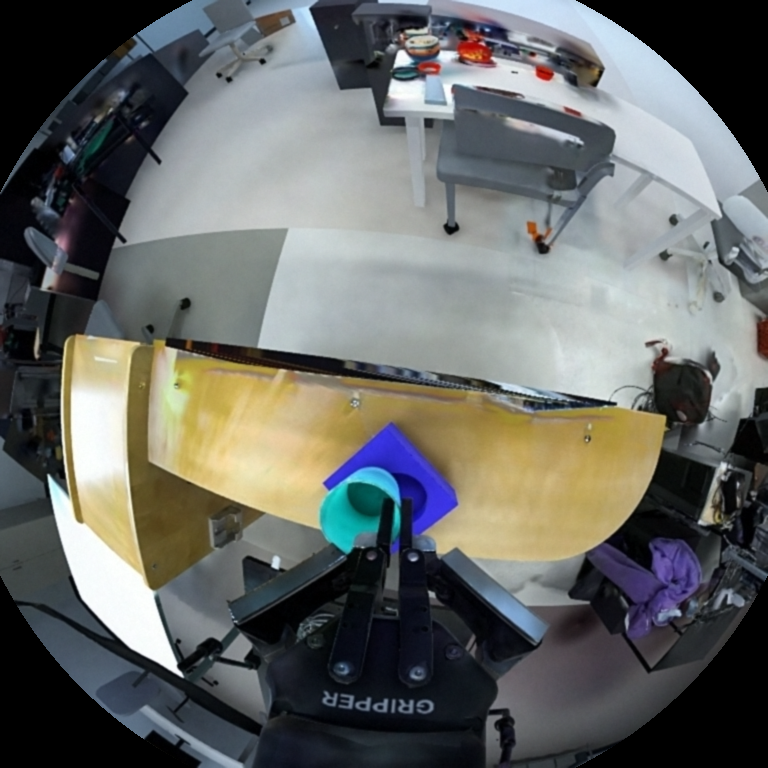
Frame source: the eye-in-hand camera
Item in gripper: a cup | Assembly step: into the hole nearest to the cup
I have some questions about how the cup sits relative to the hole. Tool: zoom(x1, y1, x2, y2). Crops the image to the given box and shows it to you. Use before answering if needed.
zoom(270, 410, 430, 570)
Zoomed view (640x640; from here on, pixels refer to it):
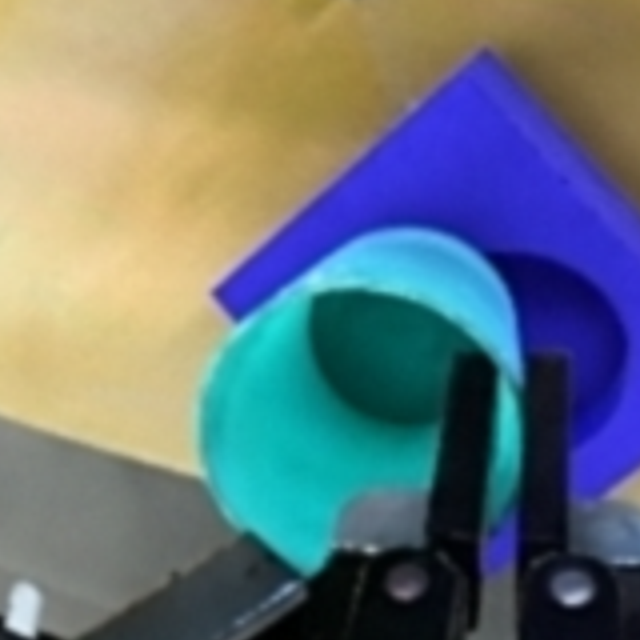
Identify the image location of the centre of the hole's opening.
(511, 362)
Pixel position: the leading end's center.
(409, 329)
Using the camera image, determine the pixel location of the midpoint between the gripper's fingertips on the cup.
(511, 387)
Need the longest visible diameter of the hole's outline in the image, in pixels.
234 px
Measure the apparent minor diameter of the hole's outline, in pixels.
211 px
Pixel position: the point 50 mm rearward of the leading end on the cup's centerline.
(366, 404)
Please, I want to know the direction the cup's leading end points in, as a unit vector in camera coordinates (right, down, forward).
[0.10, 0.12, 0.99]
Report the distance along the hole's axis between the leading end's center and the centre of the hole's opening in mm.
3.6 mm
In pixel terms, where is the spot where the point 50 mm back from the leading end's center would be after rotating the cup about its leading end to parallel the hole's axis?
(351, 435)
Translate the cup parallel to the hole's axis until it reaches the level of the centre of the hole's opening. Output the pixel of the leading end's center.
(412, 323)
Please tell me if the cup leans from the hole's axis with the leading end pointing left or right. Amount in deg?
0°
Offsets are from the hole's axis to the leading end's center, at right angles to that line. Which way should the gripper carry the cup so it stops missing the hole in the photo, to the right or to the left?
It should carry it to the right.
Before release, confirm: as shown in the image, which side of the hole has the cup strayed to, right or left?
Left
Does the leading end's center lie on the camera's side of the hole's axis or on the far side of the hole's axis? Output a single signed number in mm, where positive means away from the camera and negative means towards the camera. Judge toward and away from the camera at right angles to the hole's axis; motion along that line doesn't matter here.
-0.3
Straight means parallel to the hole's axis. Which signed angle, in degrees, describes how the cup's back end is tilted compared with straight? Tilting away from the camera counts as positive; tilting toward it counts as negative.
-7°
